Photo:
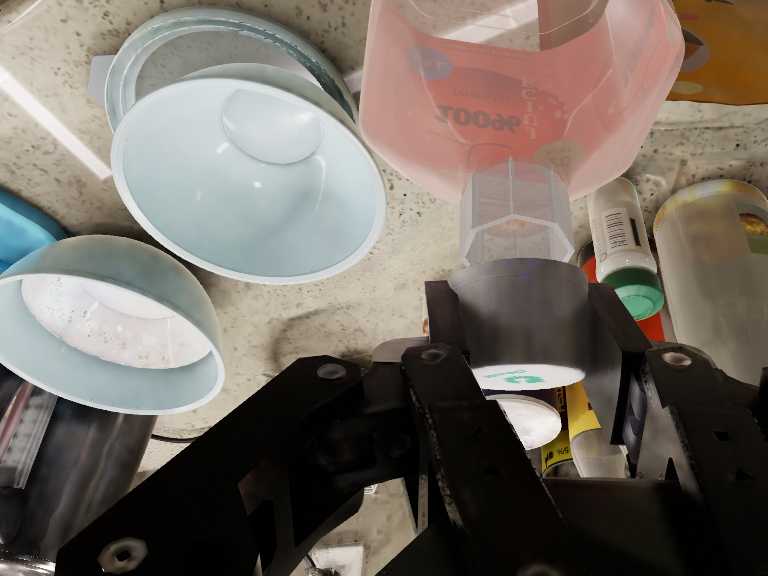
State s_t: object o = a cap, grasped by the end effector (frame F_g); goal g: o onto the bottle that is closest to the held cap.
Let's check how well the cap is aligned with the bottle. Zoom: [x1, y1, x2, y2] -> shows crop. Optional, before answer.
[370, 190, 620, 440]
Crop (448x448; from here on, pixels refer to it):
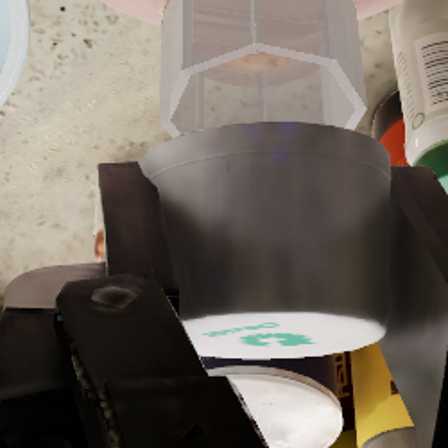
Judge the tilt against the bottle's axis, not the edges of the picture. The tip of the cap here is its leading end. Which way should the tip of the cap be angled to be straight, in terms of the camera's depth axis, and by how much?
Away from the camera, 21°
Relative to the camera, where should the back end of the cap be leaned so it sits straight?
Toward the camera
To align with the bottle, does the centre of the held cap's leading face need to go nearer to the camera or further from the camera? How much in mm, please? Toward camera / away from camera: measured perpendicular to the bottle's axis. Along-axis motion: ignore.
2.4 mm nearer
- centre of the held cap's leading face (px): (261, 164)
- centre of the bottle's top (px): (261, 115)
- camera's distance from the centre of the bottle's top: 17.2 cm
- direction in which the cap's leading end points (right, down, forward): [0.02, -0.95, 0.32]
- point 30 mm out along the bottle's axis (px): (268, 301)
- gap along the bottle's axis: 6.6 mm
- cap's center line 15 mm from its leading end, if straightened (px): (264, 256)
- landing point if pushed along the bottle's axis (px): (259, 127)
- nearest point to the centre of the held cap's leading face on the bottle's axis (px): (262, 152)
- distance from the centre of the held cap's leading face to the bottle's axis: 2.4 mm
